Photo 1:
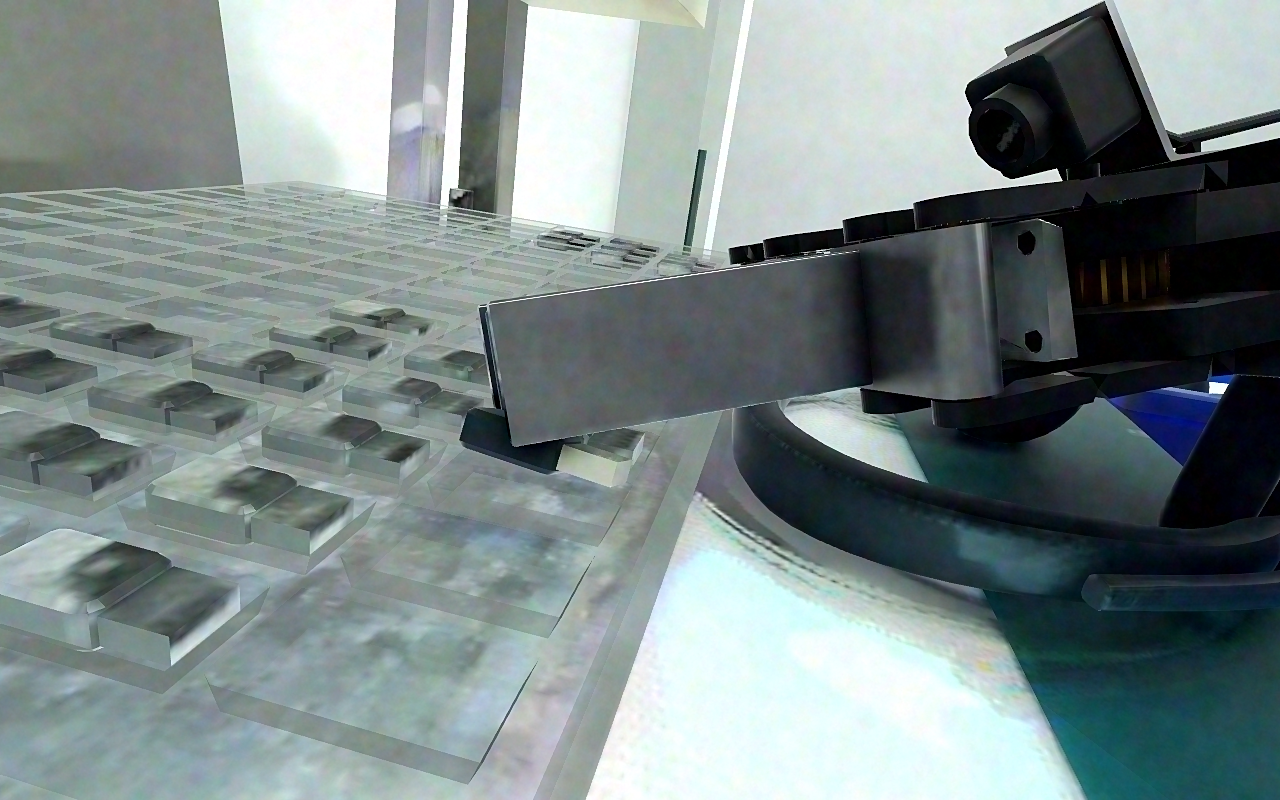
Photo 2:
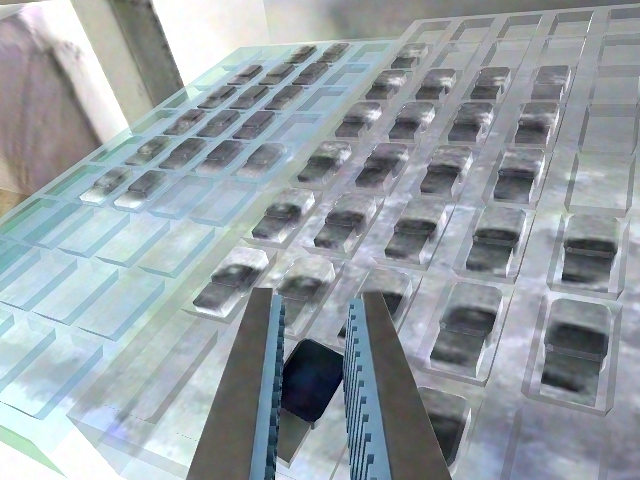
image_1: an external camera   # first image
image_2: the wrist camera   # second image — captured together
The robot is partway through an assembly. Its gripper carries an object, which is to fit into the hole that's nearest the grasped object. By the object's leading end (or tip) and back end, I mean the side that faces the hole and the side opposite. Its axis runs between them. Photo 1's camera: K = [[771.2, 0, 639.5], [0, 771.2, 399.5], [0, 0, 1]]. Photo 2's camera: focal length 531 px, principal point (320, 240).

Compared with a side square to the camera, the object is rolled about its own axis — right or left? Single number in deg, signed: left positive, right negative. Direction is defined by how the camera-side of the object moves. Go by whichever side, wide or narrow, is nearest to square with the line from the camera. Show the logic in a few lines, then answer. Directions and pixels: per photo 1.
Across its leading end, its midline runs from (469, 443) to (616, 492)
Square to the camera, that would run from (462, 445) to (618, 489)
So it's rolled about 18° left
Final answer: 18
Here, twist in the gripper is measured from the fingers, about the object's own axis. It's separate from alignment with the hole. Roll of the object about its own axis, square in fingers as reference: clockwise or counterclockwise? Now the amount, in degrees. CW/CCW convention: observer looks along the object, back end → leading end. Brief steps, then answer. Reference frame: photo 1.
Across its leading end, its midline runs from (469, 443) to (616, 492)
Square in the fingers, that would run from (461, 447) to (616, 486)
So it's rolled about 29° clockwise
Final answer: Clockwise, 29 deg
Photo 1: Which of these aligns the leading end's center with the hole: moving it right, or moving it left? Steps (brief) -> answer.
Leading end at (541, 467), hole at (533, 483)
Gap along the axis ≈ 5.3 mm
Pushed straight in, it lands at (538, 493)
Its miss has a component of 5.7 px right
Scale that way ≈ 5.47 px/mm
Offset = 5.7 / 5.47 = 1.0 mm
Final answer: Left
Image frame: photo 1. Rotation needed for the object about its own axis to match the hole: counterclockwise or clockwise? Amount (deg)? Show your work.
Across its leading end, its midline runs from (469, 443) to (616, 492)
Matched to the hole, that would run from (467, 443) to (617, 491)
So it's rolled about 4° clockwise
Final answer: Counterclockwise, 4 deg
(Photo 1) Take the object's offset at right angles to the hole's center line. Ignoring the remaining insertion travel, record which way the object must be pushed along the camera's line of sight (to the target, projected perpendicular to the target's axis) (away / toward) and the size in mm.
Away, 4.0 mm
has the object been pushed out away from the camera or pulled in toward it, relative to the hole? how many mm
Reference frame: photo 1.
pulled in toward the camera, 4.0 mm
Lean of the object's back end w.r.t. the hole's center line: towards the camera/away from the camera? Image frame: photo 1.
Away
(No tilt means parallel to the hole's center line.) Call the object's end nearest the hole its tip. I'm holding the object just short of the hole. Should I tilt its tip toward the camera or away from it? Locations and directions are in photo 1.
Away from the camera.
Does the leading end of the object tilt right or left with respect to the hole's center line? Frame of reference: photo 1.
Left
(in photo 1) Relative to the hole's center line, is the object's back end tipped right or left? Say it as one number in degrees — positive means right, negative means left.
10
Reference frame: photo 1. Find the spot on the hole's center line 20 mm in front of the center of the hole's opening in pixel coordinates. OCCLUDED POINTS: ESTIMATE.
(544, 382)
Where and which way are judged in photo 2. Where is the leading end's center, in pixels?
(298, 404)
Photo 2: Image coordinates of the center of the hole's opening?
(319, 413)
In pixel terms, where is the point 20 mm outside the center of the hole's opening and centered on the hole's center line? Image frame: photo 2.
(300, 364)
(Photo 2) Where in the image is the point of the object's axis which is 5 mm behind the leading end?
(298, 396)
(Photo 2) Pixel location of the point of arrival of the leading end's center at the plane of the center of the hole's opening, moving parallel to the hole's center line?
(303, 417)
